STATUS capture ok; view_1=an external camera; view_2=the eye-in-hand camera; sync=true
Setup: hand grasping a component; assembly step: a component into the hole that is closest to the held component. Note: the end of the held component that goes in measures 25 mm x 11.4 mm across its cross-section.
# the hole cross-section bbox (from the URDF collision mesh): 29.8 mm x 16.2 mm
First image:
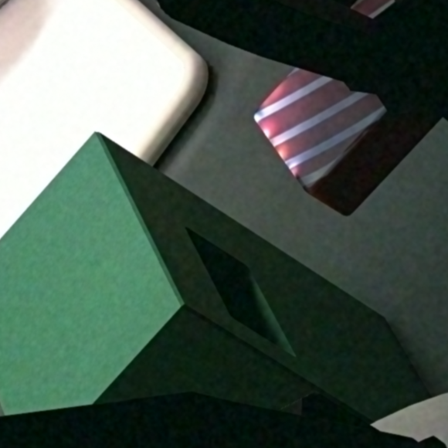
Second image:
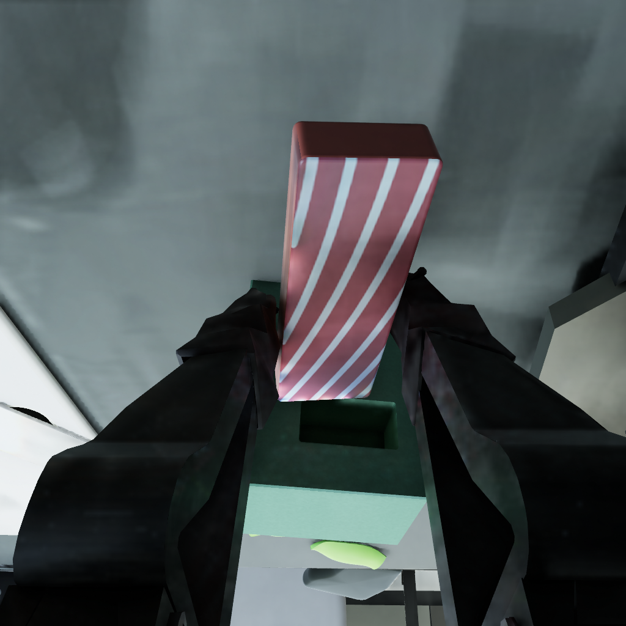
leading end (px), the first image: (298, 167)
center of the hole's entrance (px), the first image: (239, 290)
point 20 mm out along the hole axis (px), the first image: (314, 208)
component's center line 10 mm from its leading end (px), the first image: (336, 126)
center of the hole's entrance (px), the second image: (348, 421)
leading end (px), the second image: (321, 382)
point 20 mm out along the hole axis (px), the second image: (359, 386)
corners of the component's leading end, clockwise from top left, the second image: (274, 367), (362, 363), (369, 398), (277, 402)
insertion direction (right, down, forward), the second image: [-0.10, 0.63, 0.77]
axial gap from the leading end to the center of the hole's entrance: 21.7 mm
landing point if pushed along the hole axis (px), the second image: (313, 421)
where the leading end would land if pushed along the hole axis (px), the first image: (218, 255)
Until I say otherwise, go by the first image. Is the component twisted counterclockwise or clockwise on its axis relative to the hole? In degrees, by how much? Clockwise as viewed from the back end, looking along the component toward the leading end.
counterclockwise, 9°
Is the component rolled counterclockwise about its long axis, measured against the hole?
yes
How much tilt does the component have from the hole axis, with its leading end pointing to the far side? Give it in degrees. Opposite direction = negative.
-1
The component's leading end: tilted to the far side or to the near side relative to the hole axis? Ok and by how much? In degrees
near side, 1°
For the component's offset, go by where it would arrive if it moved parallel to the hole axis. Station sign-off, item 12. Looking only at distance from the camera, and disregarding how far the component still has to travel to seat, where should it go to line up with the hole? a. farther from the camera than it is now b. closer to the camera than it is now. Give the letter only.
b
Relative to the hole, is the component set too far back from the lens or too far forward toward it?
Too far back from the lens, 8.4 mm.
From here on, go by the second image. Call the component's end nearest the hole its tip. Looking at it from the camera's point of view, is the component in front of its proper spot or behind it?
front
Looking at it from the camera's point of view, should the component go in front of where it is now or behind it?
behind
